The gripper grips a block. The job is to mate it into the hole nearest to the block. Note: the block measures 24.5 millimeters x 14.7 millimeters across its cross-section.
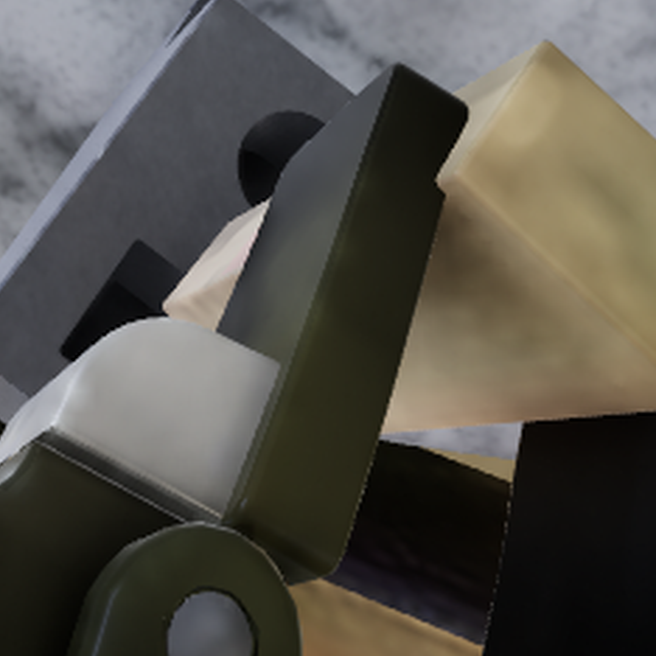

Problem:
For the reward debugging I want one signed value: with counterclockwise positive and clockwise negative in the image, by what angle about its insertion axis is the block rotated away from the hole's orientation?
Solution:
-5°
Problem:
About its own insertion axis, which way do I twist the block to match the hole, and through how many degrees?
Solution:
Counterclockwise, through 5 degrees.
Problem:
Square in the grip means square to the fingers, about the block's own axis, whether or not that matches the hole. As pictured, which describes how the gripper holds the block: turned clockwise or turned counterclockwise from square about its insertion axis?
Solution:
It's held turned clockwise from square.
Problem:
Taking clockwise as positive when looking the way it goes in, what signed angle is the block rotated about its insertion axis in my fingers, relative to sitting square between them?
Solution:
12°
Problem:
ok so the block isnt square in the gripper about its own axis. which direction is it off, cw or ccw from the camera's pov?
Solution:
cw
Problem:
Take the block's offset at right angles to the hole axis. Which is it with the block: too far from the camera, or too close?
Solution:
Too far from the camera, 2.9 mm.
